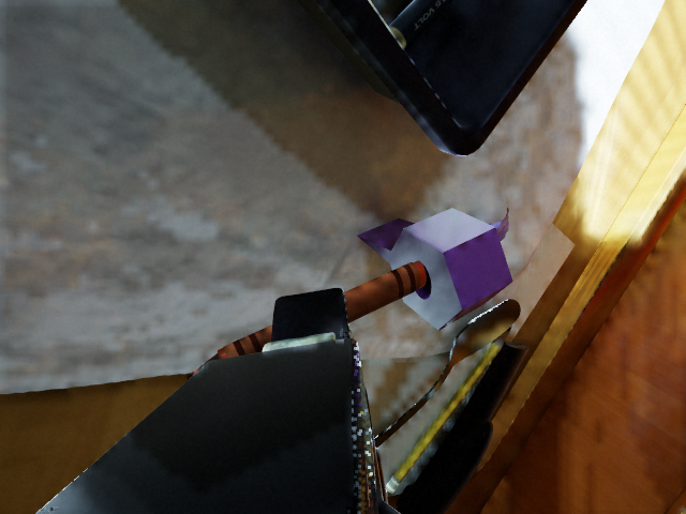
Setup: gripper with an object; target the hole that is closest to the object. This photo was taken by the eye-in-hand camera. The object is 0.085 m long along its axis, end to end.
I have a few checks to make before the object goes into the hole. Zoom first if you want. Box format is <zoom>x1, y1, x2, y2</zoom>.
<zoom>320, 180, 490, 350</zoom>
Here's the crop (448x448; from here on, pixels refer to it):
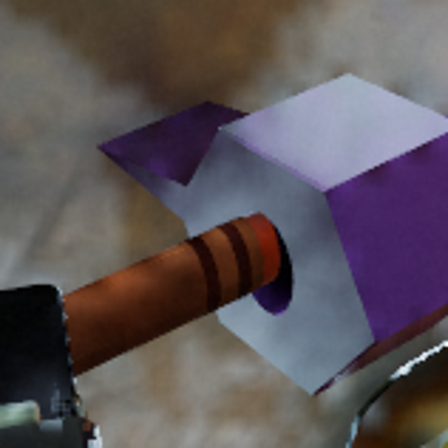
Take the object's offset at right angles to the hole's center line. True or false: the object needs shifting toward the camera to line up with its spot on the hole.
False
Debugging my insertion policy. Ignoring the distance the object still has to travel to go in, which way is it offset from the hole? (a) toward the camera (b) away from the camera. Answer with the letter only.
a
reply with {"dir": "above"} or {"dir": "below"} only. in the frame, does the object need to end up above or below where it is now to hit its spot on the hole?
{"dir": "below"}
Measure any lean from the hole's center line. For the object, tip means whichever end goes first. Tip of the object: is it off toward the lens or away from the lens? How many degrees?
Toward the lens, 7°
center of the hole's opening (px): (265, 265)
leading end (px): (266, 245)
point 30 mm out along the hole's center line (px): (100, 347)
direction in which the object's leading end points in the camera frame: [0.89, -0.37, 0.28]
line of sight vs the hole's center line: 58°
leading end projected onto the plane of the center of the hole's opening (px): (298, 229)
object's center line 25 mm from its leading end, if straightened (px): (117, 318)
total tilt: 7°
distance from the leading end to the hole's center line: 12.1 mm
